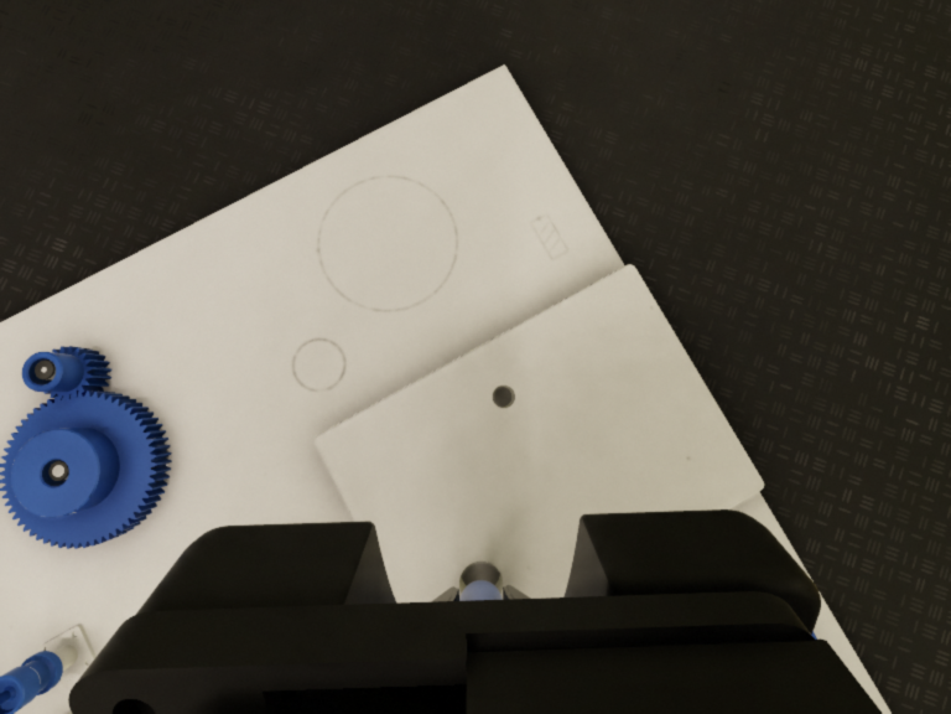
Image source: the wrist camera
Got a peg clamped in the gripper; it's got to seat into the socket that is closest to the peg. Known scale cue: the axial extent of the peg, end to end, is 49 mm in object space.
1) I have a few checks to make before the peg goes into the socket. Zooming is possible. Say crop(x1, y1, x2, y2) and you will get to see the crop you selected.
crop(410, 510, 540, 640)
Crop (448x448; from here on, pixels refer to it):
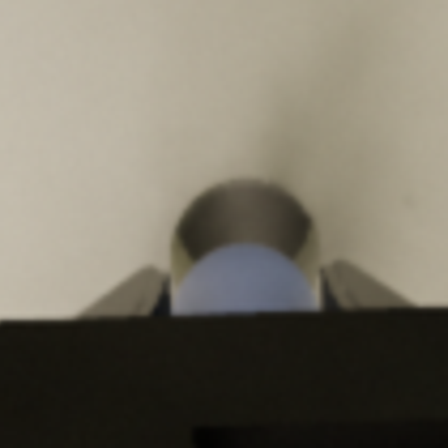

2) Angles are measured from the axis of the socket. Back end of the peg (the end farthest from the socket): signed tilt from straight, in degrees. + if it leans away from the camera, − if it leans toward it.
-14°

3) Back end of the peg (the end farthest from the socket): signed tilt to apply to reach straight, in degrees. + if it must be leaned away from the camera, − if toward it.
14°

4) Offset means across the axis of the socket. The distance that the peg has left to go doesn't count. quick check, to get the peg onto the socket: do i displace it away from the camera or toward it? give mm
toward the camera, 3.5 mm
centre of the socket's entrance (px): (245, 256)
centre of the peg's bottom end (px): (245, 325)
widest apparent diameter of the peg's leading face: 169 px
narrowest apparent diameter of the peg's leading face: 149 px
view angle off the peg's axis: 9 degrees
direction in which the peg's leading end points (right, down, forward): [0.01, 0.34, 0.94]
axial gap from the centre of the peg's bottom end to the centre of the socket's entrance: 0.0090 m
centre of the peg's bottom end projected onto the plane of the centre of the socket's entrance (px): (243, 289)
